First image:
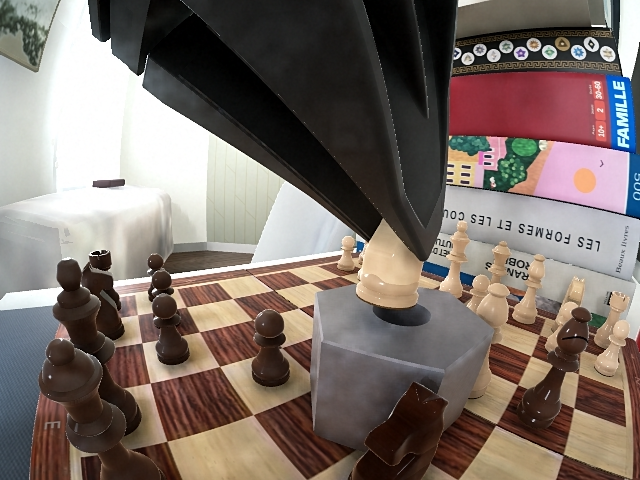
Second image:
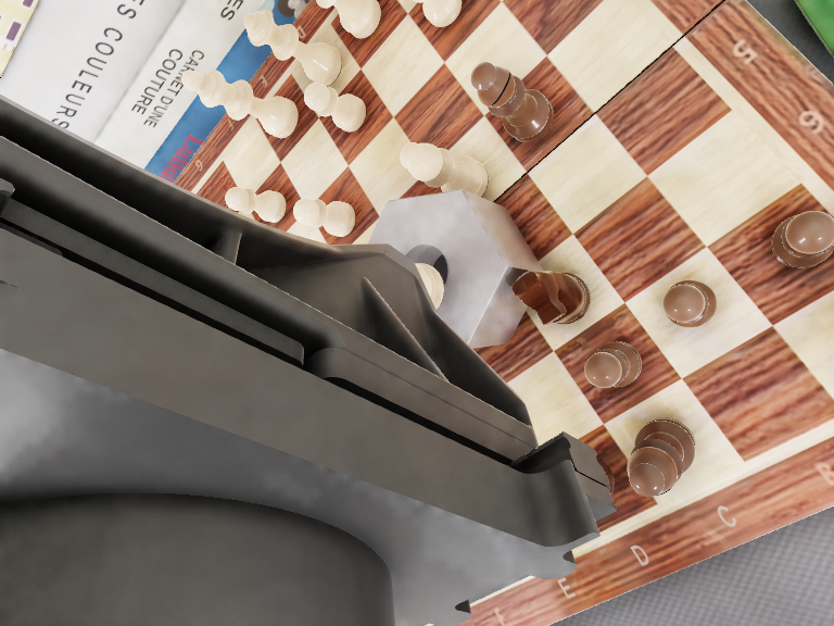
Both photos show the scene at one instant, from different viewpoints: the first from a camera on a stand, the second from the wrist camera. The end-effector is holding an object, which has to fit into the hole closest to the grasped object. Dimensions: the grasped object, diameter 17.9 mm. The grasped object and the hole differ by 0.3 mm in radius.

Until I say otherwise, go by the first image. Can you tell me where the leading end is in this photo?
(386, 297)
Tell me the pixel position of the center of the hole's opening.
(402, 311)
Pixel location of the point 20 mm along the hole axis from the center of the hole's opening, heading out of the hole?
(412, 248)
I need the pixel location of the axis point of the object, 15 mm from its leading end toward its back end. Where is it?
(395, 246)
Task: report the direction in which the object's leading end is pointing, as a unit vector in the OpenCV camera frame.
[-0.12, 0.98, 0.15]
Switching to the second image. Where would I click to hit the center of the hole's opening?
(423, 271)
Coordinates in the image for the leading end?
(421, 291)
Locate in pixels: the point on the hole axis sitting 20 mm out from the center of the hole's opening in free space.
(390, 267)
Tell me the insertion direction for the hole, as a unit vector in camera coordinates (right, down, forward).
[0.51, 0.00, 0.86]
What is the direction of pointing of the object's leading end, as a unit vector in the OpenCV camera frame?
[0.57, 0.06, 0.82]
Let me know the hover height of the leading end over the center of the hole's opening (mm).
6 mm
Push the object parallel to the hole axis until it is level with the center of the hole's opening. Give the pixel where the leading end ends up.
(430, 291)
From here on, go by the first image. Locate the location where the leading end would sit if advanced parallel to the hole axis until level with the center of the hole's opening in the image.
(383, 315)
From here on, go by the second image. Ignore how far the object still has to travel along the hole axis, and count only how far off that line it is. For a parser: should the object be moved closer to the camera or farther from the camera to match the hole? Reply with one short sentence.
It should be moved farther from the camera.
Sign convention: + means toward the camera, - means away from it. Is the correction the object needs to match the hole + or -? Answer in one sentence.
The correction is -.
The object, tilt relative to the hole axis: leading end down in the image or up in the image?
Down
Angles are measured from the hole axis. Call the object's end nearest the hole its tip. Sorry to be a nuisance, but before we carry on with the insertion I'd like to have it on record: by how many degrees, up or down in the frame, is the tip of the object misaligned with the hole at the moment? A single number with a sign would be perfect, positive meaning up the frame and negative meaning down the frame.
-3.1°
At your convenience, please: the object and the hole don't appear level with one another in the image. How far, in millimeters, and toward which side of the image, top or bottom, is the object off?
Toward the bottom, 6 mm
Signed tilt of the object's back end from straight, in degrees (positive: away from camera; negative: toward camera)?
+3.9°
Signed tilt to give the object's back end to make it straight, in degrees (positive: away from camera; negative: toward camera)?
-3.9°
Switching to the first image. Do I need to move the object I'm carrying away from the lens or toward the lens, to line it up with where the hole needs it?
I need to move it away from the lens.
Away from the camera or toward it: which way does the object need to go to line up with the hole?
away
